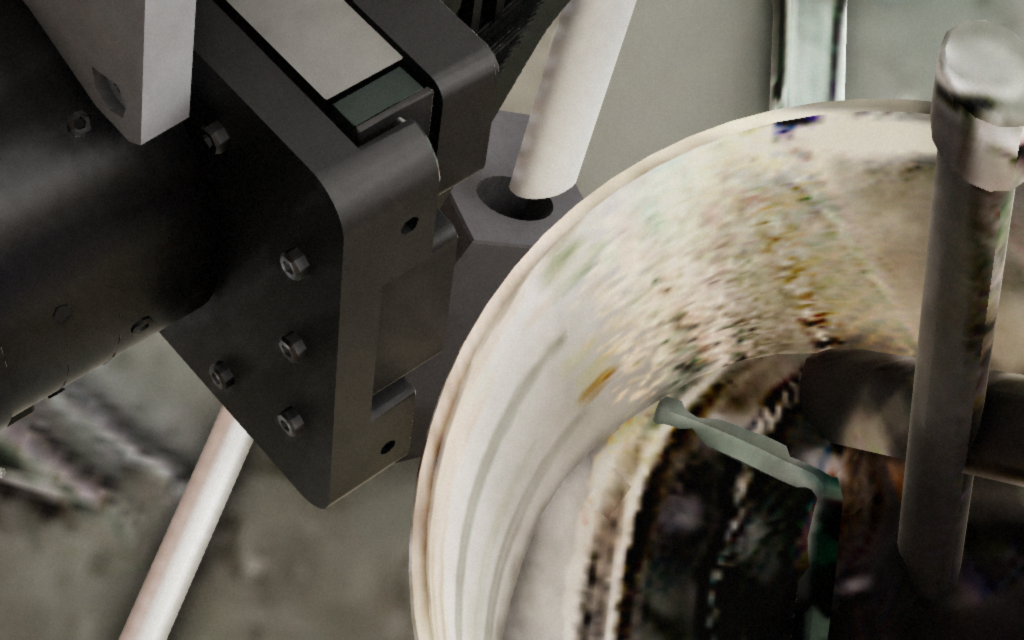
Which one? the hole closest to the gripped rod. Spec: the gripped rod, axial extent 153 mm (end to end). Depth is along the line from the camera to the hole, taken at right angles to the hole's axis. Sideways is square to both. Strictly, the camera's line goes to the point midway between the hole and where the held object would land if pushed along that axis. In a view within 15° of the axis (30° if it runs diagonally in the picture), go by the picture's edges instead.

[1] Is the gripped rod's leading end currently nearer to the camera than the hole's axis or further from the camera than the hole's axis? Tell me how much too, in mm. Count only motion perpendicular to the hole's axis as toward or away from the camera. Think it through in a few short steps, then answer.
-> Leading end at [542, 186], hole at [515, 198]
Gap along the axis ≈ 6.6 mm
Pushed straight in, it lands at [522, 211]
Its miss has a component of 6.4 px nearer to the camera
Scale that way ≈ 3.02 px/mm
Offset = 6.4 / 3.02 = 2.1 mm
Final answer: 2.1 mm nearer

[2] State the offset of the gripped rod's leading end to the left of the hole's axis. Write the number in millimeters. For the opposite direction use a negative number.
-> -2.4

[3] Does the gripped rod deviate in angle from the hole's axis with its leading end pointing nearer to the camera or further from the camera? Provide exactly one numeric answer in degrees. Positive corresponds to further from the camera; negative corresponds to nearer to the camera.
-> 14

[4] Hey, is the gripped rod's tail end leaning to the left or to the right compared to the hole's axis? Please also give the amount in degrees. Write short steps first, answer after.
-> Leading end at [542, 186]
30 mm back along its center line: [582, 59]
If it were straight, that would be at [636, 63]
The difference has a component of 45.4 px to the left
At about 6.09 px/mm, that's 45.4 / 6.09 = 7.5 mm
Its tail end leans asin(7.5 / 30) = 14° that way, so its leading end points to the right
Final answer: 14° left
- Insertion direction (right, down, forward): [-0.51, 0.64, 0.57]
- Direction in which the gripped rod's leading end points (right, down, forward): [-0.21, 0.64, 0.74]
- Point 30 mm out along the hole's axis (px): [607, 78]
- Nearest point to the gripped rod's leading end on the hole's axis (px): [534, 172]
